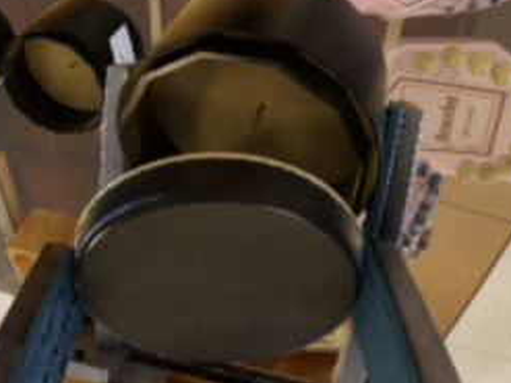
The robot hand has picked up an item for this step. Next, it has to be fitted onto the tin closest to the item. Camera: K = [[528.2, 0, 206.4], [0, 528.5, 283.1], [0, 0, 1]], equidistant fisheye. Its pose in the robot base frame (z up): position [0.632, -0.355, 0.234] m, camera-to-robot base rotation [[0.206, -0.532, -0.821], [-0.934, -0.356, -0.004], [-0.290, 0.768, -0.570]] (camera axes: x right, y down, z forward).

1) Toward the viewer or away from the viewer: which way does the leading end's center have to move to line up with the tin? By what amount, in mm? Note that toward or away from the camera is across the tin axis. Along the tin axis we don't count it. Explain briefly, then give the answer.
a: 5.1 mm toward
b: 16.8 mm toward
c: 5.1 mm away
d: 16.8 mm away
Leading end at (218, 262), tin at (236, 168)
Gap along the axis ≈ 13.9 mm
Pushed straight on, it lands at (234, 220)
Its miss has a component of 49.5 px away from the viewer
Scale that way ≈ 2.94 px/mm
Offset = 49.5 / 2.94 = 16.8 mm
Final answer: b
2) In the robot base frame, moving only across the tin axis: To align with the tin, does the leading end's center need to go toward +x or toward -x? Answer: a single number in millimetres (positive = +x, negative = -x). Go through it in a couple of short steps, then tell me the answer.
Move to the right ≈ -4.1 mm, along [-0.01, -1.00, 0.00]
Move away from the viewer ≈ -16.9 mm, along [-1.00, 0.01, 0.00]
x: -4.1 × -0.01 + -16.9 × -1.0 = 16.9 mm
Final answer: +16.9
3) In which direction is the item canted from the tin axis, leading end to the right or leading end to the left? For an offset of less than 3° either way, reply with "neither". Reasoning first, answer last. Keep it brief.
Leading end at (218, 262)
10 mm back along its center line: (218, 297)
If it were straight, that would be at (206, 295)
The difference has a component of 11.5 px to the right
At about 4.48 px/mm, that's 11.5 / 4.48 = 2.6 mm
Its back end leans asin(2.6 / 10) = 15° that way, so its leading end points to the left
Final answer: Left
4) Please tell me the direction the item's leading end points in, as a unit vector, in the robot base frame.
[-0.04, 0.26, -0.97]
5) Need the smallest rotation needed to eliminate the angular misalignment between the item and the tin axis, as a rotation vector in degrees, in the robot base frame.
[-15, -2, 0]
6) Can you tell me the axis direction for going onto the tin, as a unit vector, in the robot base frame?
[0.00, 0.00, -1.00]
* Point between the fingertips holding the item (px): (219, 275)
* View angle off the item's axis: 52°
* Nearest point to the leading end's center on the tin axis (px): (219, 209)
